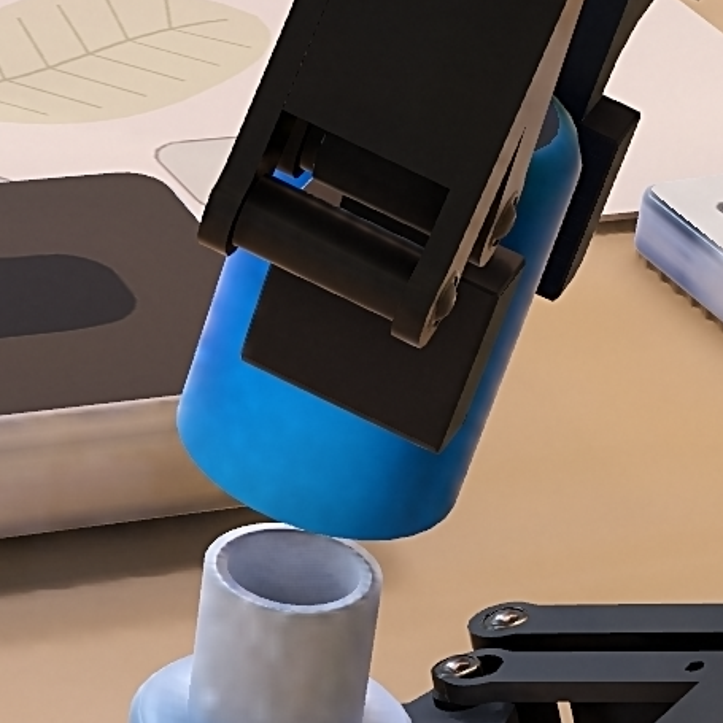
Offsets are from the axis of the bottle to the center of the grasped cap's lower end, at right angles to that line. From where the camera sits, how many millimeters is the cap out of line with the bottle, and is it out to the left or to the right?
1 mm, to the right
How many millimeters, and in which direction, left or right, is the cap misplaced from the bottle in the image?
1 mm, right
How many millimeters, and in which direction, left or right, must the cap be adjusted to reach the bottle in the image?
1 mm, left
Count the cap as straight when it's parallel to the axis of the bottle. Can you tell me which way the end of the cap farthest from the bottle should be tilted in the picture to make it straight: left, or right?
Left
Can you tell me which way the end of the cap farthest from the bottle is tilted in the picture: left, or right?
Right
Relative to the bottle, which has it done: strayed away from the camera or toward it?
away
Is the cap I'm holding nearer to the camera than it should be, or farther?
It's farther than it should be.
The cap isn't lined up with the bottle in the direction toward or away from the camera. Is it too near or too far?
Too far
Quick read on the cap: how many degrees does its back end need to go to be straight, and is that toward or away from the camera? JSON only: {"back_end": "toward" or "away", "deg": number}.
{"back_end": "away", "deg": 3}
